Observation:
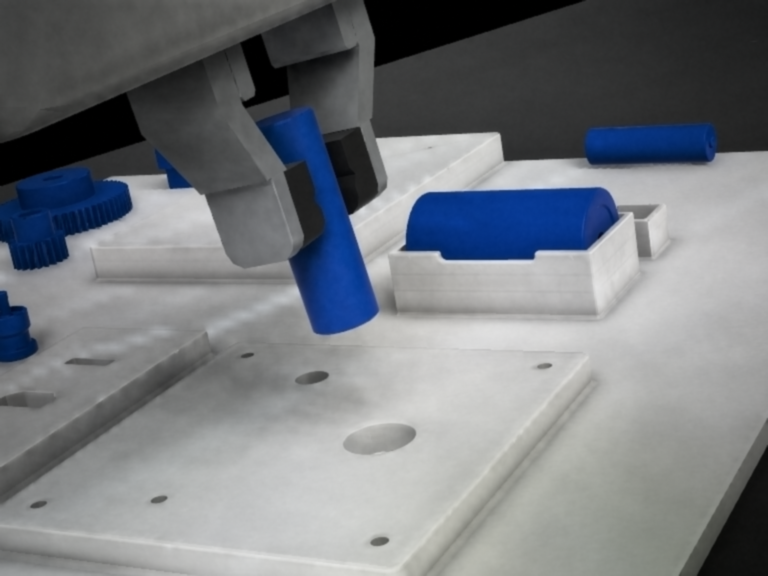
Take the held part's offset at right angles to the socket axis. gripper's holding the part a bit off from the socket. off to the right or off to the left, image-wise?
to the left
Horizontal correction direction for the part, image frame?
right
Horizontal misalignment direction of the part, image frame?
left
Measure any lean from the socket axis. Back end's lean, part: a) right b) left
b
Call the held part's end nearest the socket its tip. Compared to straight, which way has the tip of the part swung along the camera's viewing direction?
Toward the camera
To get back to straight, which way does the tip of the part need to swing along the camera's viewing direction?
Away from the camera
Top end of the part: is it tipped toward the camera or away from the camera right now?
away
